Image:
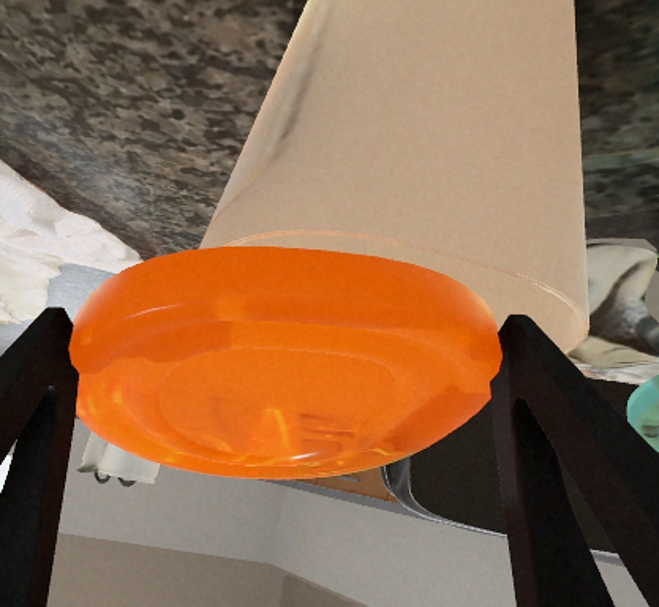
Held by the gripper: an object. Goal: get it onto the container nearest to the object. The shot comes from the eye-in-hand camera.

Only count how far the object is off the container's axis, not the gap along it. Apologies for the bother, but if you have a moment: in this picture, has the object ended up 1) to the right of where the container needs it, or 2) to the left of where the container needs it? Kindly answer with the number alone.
2

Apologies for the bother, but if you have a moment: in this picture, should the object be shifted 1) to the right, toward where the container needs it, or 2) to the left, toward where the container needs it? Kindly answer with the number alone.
1

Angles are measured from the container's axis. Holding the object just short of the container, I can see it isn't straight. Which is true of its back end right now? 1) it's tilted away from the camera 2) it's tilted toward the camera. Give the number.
2

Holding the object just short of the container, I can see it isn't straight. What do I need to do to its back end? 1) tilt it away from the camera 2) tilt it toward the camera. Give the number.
1

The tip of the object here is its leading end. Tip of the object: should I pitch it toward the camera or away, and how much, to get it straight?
Toward, 11.4°

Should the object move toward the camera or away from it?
toward

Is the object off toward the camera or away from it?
away

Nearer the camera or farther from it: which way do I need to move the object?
Nearer the camera.

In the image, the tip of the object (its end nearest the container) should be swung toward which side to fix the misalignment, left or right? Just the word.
right

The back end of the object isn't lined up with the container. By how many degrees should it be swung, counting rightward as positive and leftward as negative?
-11.2°
